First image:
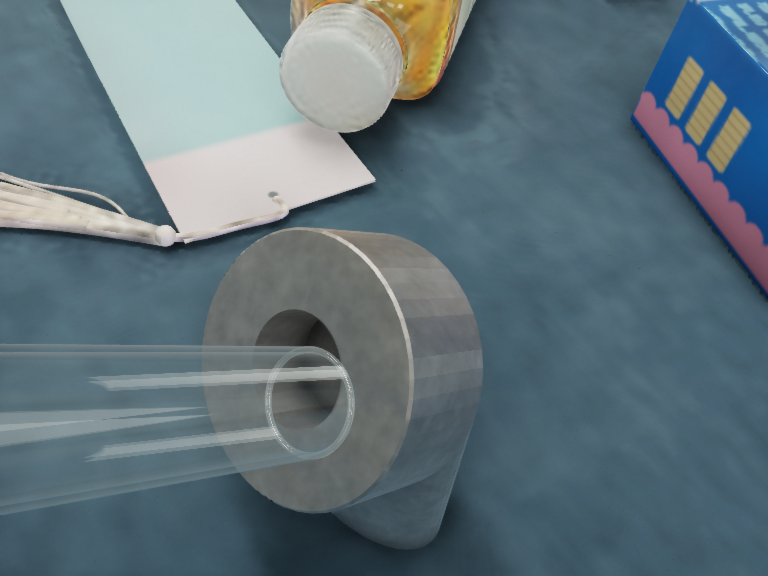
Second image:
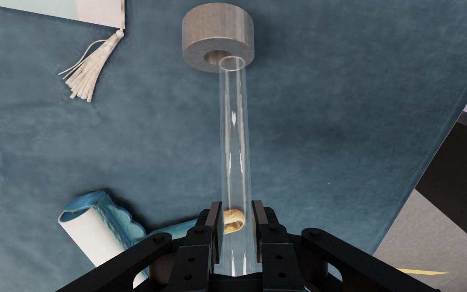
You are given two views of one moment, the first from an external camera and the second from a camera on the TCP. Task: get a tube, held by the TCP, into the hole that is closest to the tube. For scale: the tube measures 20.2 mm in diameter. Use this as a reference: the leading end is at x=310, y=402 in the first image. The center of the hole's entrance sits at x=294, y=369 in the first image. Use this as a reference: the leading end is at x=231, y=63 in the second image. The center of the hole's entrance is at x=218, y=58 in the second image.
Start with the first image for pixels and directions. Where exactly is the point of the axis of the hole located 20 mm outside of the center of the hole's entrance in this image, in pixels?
x=214, y=380
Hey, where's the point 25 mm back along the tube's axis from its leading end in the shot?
x=209, y=410
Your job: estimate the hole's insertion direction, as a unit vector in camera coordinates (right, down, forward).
[0.60, -0.01, 0.80]
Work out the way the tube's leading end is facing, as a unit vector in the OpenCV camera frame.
[0.55, 0.07, 0.84]
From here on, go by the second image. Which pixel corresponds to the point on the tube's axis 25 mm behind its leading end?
x=233, y=94
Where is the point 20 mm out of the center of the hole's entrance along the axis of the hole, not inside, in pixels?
x=219, y=83
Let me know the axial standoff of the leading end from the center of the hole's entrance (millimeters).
5.2
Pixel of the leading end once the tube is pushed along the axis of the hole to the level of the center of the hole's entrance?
x=231, y=56
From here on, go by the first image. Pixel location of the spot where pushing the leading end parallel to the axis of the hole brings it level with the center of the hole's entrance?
x=329, y=398
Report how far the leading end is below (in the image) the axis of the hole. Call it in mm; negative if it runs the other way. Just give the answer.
6.3
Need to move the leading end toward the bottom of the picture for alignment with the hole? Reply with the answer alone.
no
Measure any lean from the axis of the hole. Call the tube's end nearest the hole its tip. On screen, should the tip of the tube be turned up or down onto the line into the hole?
up
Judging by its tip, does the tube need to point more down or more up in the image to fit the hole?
up
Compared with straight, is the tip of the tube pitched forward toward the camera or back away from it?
The tip is pitched back away from the camera.
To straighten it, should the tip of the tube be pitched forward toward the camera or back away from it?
The tip should be pitched forward toward the camera.
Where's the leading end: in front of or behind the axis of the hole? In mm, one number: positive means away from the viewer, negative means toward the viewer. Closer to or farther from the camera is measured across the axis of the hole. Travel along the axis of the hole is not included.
-7.7
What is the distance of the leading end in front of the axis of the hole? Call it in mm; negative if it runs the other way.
7.7
